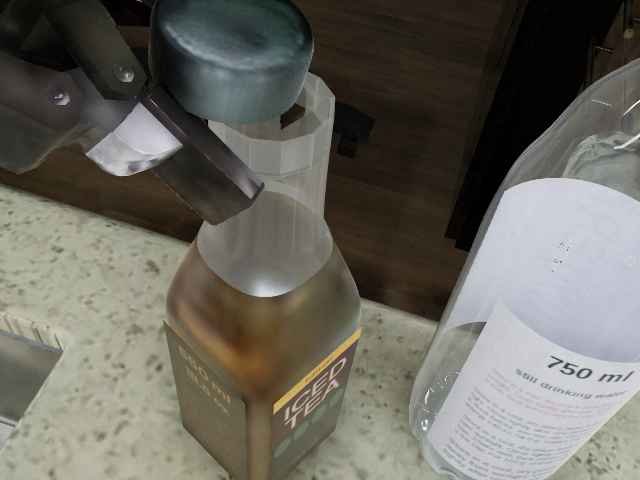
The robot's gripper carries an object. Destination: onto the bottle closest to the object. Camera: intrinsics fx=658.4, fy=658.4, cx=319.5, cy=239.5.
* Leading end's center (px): (226, 69)
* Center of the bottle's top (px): (272, 101)
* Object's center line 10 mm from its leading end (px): (232, 39)
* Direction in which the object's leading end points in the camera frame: [-0.25, 0.55, 0.79]
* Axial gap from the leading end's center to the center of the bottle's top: 7.3 mm
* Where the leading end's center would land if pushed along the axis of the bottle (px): (227, 91)
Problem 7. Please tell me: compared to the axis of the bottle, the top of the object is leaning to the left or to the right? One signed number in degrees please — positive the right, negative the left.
+9
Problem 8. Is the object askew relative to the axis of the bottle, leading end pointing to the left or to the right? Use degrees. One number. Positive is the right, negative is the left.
-9
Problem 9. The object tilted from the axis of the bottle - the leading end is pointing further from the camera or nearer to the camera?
Further
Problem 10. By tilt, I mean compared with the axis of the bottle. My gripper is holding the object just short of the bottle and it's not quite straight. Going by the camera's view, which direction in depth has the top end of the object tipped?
Toward the camera
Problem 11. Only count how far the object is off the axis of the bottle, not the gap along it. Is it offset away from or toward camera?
Away
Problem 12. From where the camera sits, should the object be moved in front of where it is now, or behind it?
in front
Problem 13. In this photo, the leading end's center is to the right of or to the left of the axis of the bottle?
Left
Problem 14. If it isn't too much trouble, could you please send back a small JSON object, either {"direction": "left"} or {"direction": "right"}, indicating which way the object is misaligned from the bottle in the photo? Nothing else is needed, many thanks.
{"direction": "left"}
